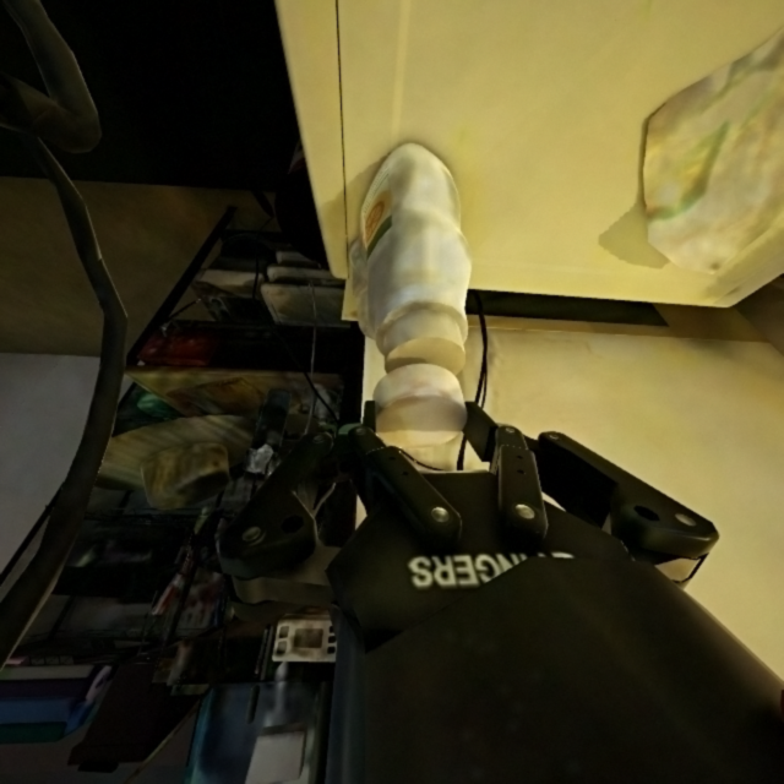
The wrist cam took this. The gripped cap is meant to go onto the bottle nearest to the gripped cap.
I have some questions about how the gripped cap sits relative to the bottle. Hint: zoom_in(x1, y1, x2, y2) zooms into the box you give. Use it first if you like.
zoom_in(320, 300, 490, 470)
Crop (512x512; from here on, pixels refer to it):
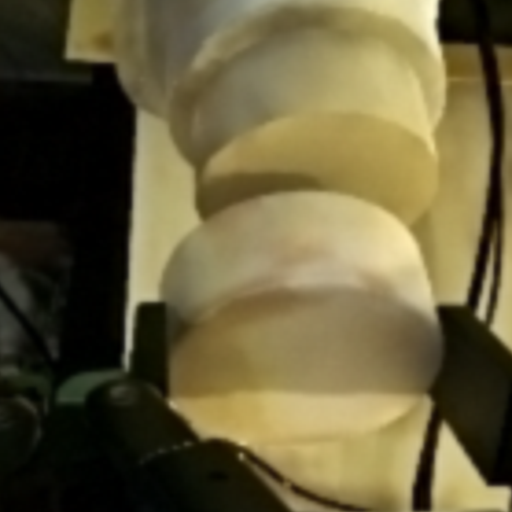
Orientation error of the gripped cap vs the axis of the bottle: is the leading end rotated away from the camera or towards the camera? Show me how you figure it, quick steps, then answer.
If it were straight, the gripped cap would be seen about 60° from end-on
It's seen about 49° from end-on
Its tail end leans 60 - 49 = 11° towards the camera, so its leading end points away from the camera
So: Away
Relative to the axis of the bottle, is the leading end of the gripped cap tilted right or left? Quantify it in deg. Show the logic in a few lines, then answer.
Leading end at (289, 286)
20 mm back along its center line: (299, 353)
If it were straight, that would be at (297, 363)
The difference has a component of 3.9 px right
At about 4.53 px/mm, that's 3.9 / 4.53 = 0.9 mm
Its tail end leans asin(0.9 / 20) = 3° that way, so its leading end points left
So: 3° left
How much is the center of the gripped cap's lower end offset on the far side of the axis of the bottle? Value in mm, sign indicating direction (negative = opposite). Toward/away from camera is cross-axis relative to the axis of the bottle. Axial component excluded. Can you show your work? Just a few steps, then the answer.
Leading end at (289, 286), bottle at (315, 197)
Gap along the axis ≈ 13.7 mm
Pushed straight on, it lands at (285, 238)
Its miss has a component of 37.4 px away from the camera
Scale that way ≈ 2.43 px/mm
Offset = 37.4 / 2.43 = 15.4 mm
So: +15.4
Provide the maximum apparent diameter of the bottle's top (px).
245
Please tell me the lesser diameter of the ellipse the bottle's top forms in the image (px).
145
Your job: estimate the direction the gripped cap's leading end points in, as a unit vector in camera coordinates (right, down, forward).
[-0.04, -0.73, 0.68]
